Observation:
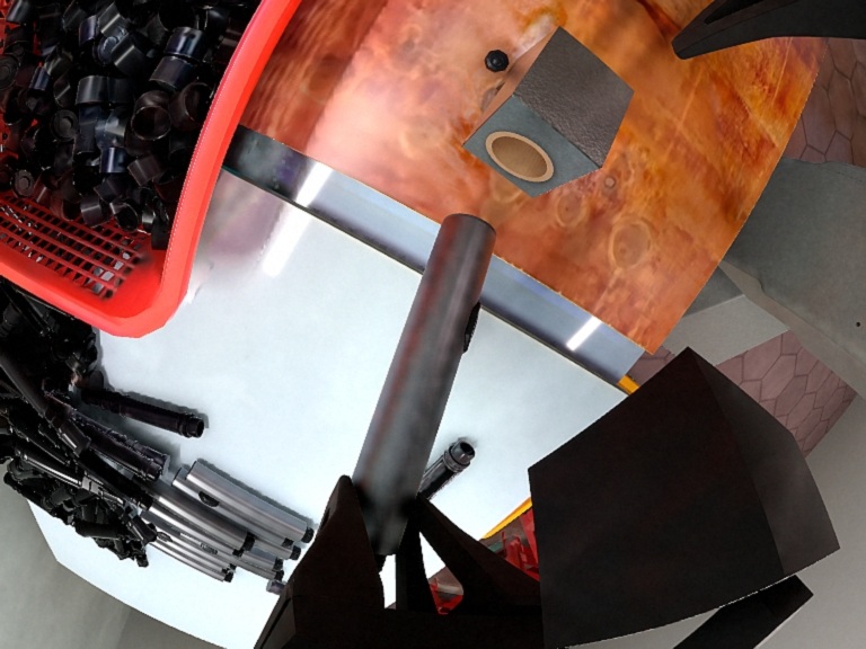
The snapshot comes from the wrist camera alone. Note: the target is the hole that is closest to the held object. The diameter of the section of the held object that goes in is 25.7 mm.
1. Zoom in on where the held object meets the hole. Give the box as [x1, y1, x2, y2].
[260, 90, 680, 510]
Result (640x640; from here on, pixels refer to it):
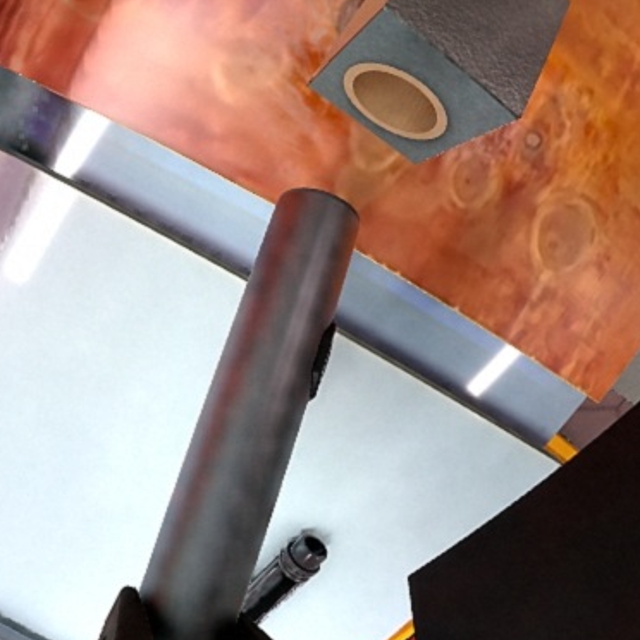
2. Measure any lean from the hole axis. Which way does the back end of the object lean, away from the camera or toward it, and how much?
Toward the camera, 12 degrees.
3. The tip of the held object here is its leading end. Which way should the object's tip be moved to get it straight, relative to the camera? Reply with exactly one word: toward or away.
toward
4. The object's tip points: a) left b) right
a
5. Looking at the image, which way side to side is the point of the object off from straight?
Left
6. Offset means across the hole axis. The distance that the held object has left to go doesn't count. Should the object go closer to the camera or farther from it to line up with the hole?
Closer
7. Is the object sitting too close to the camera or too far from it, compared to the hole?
Too far
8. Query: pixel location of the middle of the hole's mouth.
(394, 103)
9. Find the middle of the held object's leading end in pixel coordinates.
(319, 213)
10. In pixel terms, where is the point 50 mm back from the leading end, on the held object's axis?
(268, 367)
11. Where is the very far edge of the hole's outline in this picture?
(382, 122)
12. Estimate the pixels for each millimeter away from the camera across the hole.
1.8
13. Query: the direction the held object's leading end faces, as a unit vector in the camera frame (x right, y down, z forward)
[0.31, -0.91, 0.28]
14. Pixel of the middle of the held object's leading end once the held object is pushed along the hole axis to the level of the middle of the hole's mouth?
(373, 121)
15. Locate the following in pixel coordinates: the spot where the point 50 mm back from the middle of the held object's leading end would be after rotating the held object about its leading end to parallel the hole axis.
(234, 358)
